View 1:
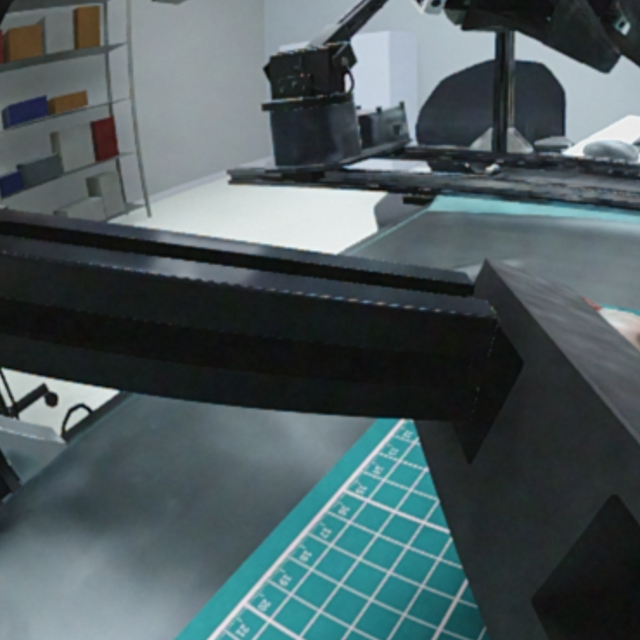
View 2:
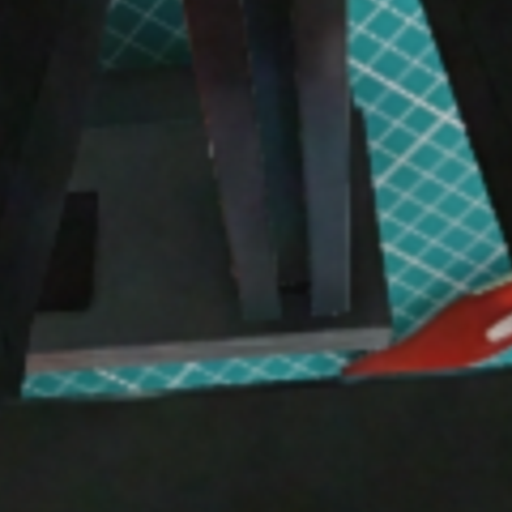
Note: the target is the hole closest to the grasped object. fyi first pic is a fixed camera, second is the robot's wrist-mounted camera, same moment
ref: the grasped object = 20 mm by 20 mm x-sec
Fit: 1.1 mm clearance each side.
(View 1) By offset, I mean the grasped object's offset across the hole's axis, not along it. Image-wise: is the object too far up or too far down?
Too far up
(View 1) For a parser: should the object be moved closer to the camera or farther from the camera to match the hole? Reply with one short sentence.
It should be moved farther from the camera.
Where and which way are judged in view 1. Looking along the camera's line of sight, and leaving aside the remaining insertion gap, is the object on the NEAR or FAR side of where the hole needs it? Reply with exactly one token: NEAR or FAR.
NEAR
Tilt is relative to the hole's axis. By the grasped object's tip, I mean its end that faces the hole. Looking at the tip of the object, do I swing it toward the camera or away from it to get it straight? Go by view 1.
Away
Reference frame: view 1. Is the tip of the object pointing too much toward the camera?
Yes
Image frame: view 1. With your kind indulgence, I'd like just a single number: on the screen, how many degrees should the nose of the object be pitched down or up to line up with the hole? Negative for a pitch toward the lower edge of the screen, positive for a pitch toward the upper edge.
-8.8°
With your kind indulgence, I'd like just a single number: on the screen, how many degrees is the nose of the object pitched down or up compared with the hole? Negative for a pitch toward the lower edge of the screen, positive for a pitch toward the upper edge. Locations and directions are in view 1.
+8.8°
